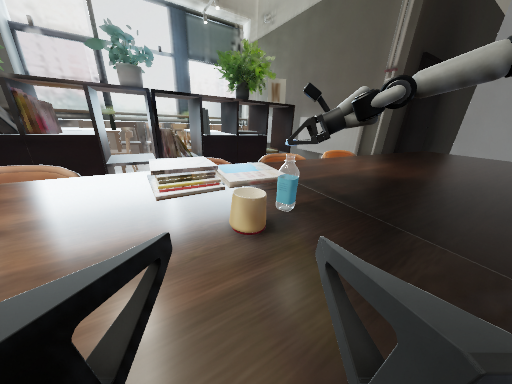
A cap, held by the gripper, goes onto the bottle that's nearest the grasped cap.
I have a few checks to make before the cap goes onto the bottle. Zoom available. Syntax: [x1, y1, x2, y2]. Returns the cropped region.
[260, 110, 360, 210]
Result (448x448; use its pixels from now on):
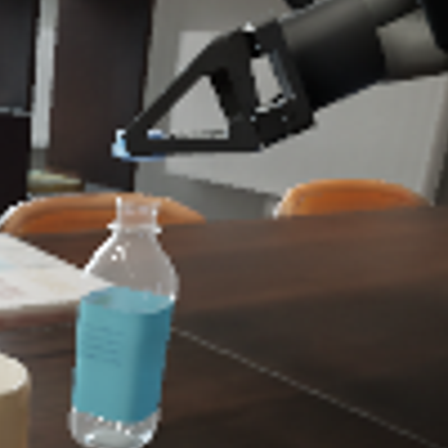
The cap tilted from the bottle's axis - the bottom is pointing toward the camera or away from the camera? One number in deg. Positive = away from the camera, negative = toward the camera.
-1
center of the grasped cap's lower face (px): (139, 157)
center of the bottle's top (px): (137, 202)
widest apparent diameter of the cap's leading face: 49 px
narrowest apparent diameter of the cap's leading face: 5 px
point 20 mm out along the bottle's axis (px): (141, 169)
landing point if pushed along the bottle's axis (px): (134, 200)
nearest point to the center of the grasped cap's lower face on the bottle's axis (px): (142, 158)
